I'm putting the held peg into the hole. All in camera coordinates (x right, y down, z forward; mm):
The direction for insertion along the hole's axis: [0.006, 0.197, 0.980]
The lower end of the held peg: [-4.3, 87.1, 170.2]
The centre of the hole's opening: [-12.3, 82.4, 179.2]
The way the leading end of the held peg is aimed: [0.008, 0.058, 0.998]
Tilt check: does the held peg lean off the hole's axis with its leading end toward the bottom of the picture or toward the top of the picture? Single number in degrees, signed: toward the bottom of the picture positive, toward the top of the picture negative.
-8
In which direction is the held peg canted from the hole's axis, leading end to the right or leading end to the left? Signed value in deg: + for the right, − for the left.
0
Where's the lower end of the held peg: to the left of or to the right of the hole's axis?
Right
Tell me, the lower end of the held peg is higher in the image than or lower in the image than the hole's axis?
Lower
